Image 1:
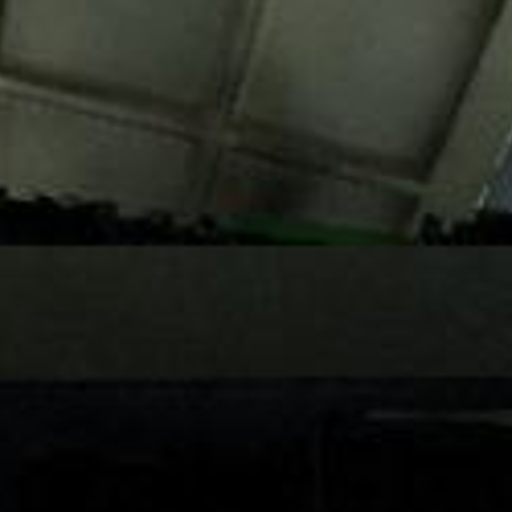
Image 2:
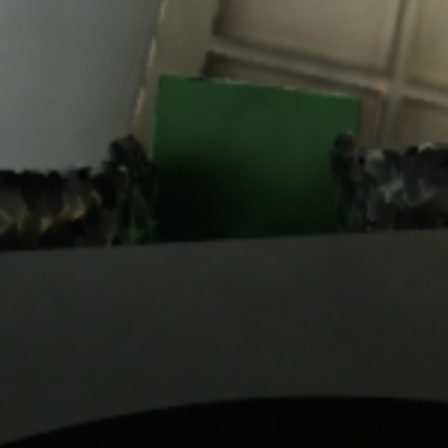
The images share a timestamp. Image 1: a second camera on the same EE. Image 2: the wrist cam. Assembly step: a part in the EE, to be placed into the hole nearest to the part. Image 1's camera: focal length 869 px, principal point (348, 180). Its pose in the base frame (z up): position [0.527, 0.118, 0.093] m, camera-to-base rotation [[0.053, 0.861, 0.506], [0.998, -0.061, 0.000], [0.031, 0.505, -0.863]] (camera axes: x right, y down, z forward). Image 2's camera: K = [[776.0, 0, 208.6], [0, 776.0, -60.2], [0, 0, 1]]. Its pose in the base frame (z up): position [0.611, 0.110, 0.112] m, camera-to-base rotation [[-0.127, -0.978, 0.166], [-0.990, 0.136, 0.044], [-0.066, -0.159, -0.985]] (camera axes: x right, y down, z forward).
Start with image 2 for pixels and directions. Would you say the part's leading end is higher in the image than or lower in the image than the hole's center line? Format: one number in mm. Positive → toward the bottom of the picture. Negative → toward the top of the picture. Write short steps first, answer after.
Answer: Leading end at (249, 184), hole at (274, 162)
Gap along the axis ≈ 13.1 mm
Pushed straight in, it lands at (250, 170)
Its miss has a component of 8.8 px toward the bottom of the picture
Scale that way ≈ 7.04 px/mm
Offset = 8.8 / 7.04 = 1.2 mm
Answer: 1.2
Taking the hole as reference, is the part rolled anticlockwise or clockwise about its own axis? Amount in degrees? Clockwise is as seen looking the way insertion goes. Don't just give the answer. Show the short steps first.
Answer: Across its leading end, its midline runs from (151, 171) to (348, 197)
Matched to the hole, that would run from (153, 159) to (347, 209)
So it's rolled about 6° anticlockwise
Answer: anticlockwise, 6°
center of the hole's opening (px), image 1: (294, 256)
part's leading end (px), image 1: (320, 310)
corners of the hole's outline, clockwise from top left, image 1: (220, 147), (422, 199), (358, 351), (175, 310)
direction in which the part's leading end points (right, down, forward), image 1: [-0.03, -0.50, 0.87]
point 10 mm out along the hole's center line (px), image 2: (275, 171)
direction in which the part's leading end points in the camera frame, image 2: [0.06, 0.15, 0.99]
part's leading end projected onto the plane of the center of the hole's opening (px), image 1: (320, 250)
